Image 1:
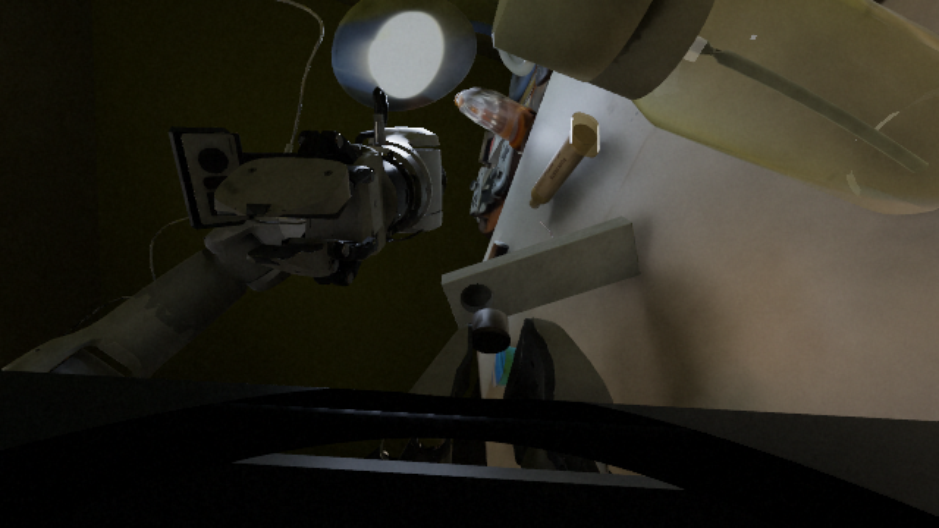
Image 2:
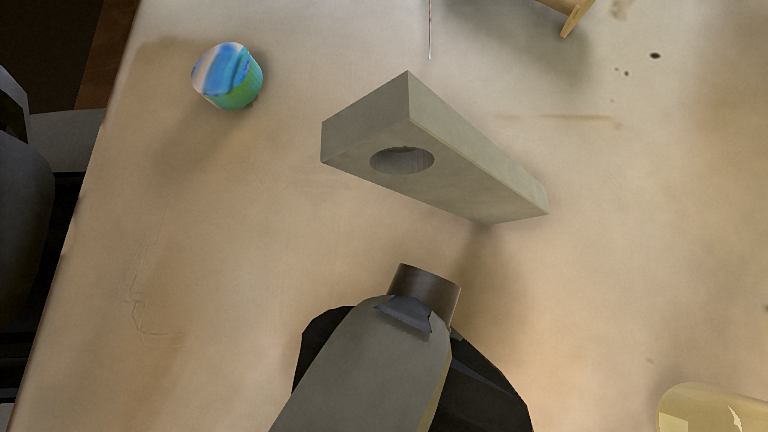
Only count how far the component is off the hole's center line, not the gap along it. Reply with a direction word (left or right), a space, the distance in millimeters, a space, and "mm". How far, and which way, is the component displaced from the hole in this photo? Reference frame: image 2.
right 5.4 mm
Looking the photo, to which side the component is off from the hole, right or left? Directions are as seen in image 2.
Right
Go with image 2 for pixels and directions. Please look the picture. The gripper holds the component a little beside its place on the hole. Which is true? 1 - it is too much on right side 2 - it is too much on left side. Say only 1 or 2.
1
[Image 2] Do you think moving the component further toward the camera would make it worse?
No
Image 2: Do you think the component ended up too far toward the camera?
No
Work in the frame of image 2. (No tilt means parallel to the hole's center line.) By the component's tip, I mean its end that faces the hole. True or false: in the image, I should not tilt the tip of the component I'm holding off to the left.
False
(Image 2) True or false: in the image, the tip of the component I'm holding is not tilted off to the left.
True
